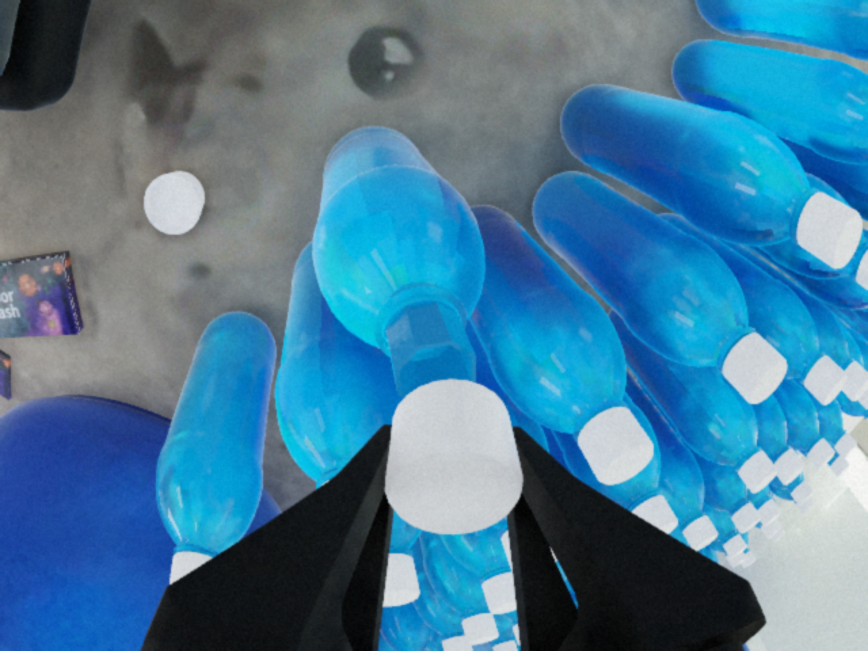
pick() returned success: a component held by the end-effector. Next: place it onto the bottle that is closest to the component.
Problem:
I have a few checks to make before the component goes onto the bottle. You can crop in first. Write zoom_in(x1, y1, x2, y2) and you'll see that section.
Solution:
zoom_in(310, 290, 540, 520)
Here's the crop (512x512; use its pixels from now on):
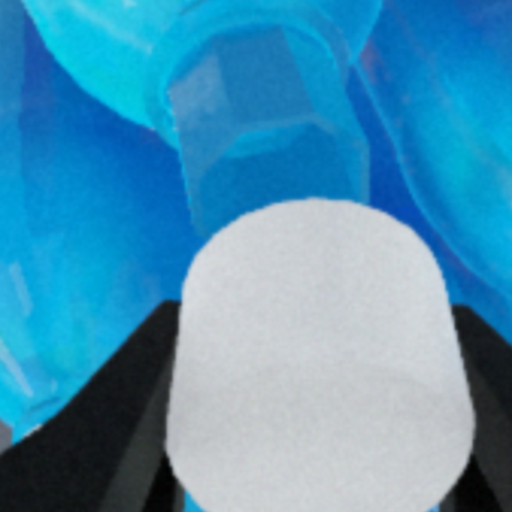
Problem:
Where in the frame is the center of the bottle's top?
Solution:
(281,191)
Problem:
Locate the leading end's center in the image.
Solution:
(313,307)
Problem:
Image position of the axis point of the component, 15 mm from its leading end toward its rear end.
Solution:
(318,398)
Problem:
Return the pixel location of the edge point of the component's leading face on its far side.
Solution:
(338,396)
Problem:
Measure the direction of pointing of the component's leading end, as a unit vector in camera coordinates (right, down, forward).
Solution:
[0.00, -0.44, 0.90]
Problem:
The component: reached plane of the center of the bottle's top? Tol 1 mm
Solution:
no
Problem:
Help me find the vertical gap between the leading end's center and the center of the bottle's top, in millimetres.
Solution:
18
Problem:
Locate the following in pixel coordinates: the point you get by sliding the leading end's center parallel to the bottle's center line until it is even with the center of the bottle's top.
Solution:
(281,204)
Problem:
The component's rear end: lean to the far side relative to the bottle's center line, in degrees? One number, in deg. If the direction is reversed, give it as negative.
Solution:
-10.9
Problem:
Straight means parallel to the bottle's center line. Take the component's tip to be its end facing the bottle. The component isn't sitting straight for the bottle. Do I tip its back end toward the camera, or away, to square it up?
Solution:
Away
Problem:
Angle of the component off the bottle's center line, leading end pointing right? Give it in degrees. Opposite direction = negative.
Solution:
9.2
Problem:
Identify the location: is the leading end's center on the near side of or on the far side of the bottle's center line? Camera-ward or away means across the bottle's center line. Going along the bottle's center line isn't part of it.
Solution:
far side
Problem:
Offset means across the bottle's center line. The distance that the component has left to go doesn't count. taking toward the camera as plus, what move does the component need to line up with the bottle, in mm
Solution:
+2 mm
